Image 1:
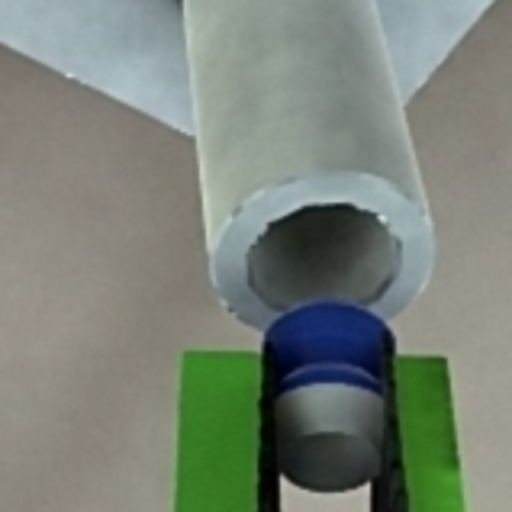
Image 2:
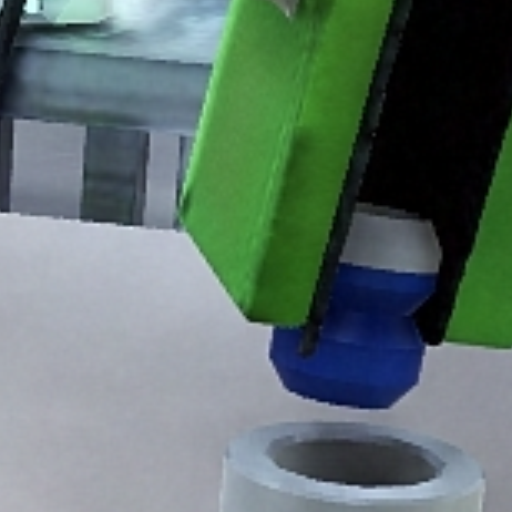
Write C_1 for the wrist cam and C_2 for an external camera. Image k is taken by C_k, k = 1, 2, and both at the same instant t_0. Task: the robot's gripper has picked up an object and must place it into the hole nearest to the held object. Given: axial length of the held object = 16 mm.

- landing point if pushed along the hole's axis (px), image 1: x=324, y=302
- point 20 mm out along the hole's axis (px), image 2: x=379, y=224
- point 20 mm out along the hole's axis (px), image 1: x=352, y=417
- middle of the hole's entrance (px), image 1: x=325, y=263
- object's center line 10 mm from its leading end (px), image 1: x=329, y=411
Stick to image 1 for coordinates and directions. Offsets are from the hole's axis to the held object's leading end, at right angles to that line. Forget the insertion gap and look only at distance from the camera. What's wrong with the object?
Too far from the camera.
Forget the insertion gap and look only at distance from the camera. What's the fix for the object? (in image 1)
Move it toward the camera.
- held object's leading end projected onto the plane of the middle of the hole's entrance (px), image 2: x=333, y=439
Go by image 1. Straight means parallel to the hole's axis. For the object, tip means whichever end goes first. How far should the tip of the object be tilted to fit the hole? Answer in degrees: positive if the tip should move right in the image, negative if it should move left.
-7°
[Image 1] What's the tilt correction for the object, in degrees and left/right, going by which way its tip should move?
7° left
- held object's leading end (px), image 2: x=337, y=395
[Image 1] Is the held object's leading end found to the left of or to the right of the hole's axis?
left
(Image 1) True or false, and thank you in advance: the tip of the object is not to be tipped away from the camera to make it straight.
False
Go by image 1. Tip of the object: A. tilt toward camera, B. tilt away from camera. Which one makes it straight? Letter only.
B
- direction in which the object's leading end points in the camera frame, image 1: [-0.02, -0.79, 0.62]
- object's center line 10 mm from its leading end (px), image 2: x=360, y=280
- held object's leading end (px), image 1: x=329, y=330
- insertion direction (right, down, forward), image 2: [-0.06, 0.93, 0.37]
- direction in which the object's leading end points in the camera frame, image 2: [-0.16, 0.95, 0.28]
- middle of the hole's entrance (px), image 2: x=354, y=458
